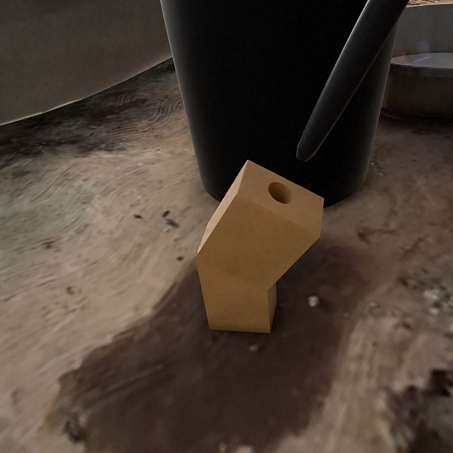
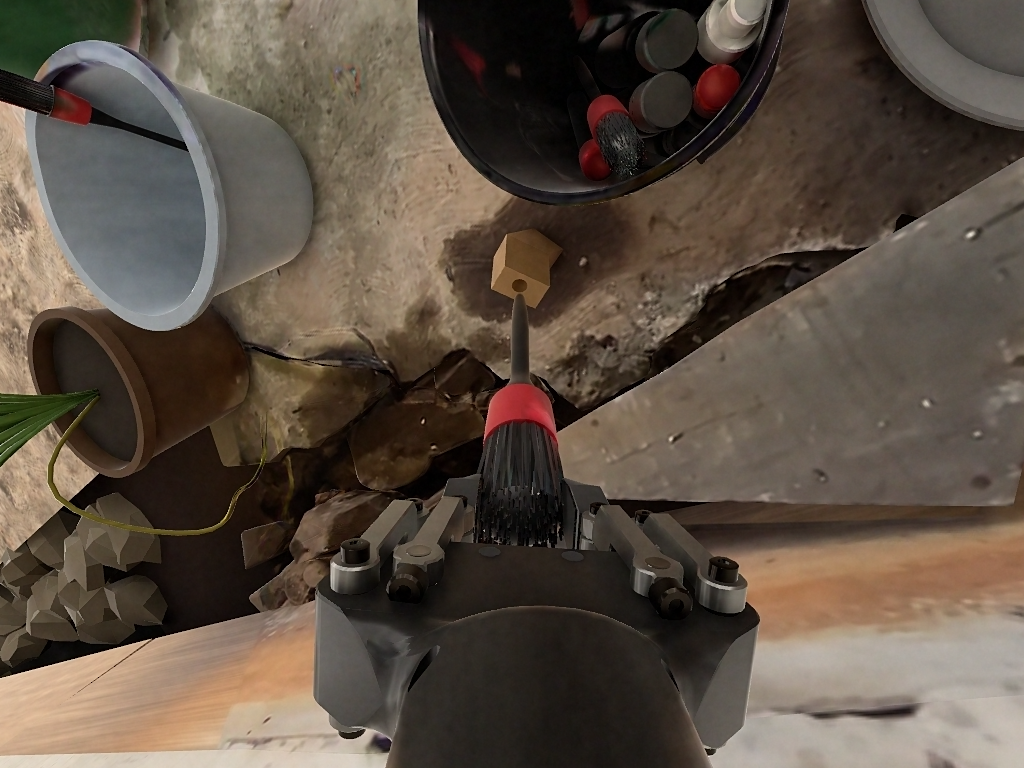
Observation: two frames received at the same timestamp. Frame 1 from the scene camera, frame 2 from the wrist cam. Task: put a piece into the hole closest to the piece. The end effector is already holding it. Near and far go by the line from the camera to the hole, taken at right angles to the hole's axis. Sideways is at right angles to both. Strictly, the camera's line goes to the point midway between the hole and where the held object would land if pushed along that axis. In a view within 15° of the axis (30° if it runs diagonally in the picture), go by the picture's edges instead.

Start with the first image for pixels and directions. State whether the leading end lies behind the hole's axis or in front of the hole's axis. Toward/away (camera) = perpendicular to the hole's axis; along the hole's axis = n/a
Behind
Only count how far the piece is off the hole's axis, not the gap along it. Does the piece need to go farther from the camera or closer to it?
Closer to the camera, by 2 mm.
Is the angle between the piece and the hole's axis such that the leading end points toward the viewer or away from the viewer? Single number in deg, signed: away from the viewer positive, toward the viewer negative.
-9
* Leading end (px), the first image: (301, 158)
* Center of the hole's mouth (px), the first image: (280, 192)
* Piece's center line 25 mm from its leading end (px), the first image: (334, 98)
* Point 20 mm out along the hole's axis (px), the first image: (307, 158)
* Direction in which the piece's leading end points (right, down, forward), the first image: [-0.36, 0.73, 0.58]
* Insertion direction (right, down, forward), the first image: [-0.39, 0.58, 0.72]
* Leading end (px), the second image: (519, 296)
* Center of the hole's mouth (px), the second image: (519, 285)
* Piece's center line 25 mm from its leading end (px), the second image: (519, 310)
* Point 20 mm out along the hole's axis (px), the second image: (519, 301)
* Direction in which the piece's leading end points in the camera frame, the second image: [0.01, -0.52, 0.86]
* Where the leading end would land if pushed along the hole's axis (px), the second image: (520, 282)
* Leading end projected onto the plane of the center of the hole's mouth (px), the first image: (279, 187)
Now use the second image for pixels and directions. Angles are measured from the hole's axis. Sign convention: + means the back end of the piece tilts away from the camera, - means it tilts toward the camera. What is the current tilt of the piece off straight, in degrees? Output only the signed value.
-12
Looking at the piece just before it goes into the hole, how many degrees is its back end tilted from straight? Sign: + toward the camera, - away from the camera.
+12°
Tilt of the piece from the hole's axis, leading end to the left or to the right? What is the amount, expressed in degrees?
1 degree left
